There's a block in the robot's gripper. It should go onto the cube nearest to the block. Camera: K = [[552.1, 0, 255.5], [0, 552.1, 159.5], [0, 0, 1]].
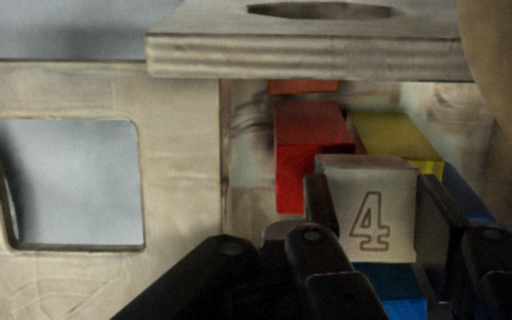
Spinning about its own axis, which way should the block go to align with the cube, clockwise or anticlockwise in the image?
It should go anticlockwise.

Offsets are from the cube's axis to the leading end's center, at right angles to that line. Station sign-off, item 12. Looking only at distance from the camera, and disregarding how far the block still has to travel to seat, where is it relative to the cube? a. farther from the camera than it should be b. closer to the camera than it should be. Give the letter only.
a

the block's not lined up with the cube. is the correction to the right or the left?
to the left

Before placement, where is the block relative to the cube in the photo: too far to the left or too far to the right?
It's too far to the right.

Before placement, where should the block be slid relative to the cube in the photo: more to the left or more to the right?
It should be slid more to the left.

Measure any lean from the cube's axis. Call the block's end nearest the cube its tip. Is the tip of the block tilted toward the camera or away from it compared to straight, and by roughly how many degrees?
Away from the camera, 13°

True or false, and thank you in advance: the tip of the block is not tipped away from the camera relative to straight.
False

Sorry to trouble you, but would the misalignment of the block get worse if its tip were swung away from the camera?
Yes

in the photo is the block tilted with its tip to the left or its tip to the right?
left
